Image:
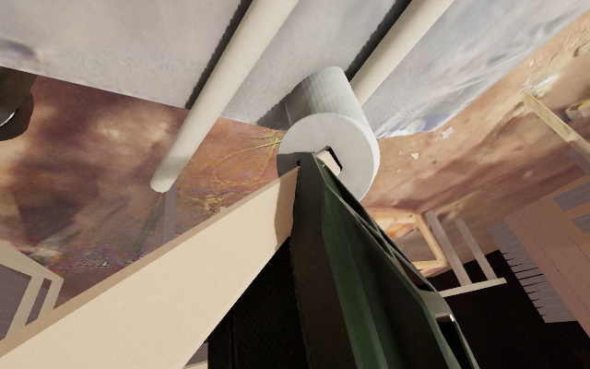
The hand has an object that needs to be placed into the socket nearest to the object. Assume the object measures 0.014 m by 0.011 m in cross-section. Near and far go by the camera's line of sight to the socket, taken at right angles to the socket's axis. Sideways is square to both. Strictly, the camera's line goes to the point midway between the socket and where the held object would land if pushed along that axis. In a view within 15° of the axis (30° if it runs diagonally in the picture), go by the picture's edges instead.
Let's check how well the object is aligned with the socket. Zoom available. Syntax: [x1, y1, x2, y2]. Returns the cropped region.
[240, 120, 350, 230]
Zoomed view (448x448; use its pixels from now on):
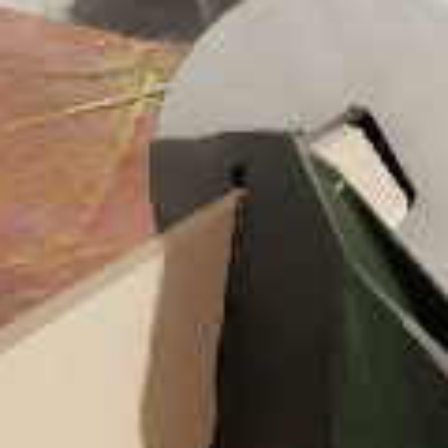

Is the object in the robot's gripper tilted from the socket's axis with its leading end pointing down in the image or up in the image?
up

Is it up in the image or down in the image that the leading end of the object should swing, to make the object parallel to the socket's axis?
down

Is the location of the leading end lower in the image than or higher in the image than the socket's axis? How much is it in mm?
lower, 1.2 mm

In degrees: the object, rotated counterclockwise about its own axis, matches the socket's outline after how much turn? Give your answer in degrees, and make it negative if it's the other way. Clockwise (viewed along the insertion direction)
-4

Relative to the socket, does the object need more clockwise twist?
Yes.
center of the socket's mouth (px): [331, 186]
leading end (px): [329, 200]
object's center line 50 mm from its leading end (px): [126, 371]
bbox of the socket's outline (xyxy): [247, 99, 421, 268]
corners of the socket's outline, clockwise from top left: [247, 171], [363, 99], [421, 203], [301, 268]
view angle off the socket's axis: 18°
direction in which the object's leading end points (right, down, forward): [0.34, -0.26, 0.90]
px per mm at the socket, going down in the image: 9.3
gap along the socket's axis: 2.5 mm
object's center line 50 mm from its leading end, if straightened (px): [93, 325]
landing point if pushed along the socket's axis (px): [336, 197]
